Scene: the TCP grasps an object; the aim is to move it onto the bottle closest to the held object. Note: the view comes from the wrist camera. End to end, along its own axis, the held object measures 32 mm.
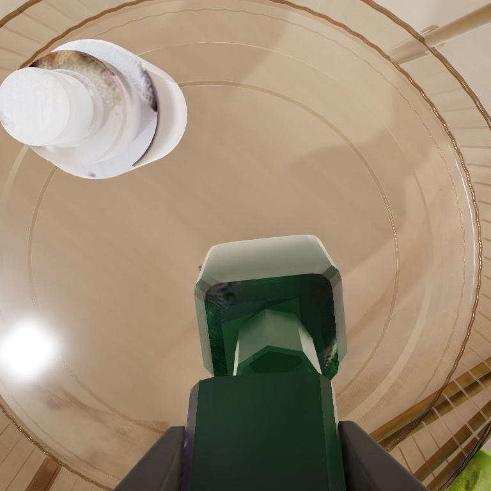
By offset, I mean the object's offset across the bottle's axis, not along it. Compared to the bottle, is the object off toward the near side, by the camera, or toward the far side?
Toward the near side, 3.9 mm.
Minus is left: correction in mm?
3.5 mm
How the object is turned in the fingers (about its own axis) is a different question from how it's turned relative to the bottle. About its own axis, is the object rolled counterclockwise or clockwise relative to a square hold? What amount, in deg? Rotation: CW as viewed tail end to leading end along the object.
counterclockwise, 4 deg
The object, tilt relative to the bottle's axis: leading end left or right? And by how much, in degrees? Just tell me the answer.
right, 2 deg
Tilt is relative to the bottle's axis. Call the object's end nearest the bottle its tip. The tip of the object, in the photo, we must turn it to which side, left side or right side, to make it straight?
left
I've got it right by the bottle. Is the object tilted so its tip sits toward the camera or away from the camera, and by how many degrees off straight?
Tip toward the camera, 14°
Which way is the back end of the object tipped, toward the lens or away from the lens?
Away from the lens
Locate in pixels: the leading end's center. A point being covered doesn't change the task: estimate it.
[264, 428]
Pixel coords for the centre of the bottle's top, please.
[277, 388]
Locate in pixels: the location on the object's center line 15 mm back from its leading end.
[265, 485]
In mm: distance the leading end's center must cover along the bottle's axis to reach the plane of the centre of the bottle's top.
26.4 mm
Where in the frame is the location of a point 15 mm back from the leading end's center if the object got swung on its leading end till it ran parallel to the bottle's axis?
[266, 469]
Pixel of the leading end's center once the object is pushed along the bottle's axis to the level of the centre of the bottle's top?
[262, 375]
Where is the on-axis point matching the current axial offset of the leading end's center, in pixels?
[282, 443]
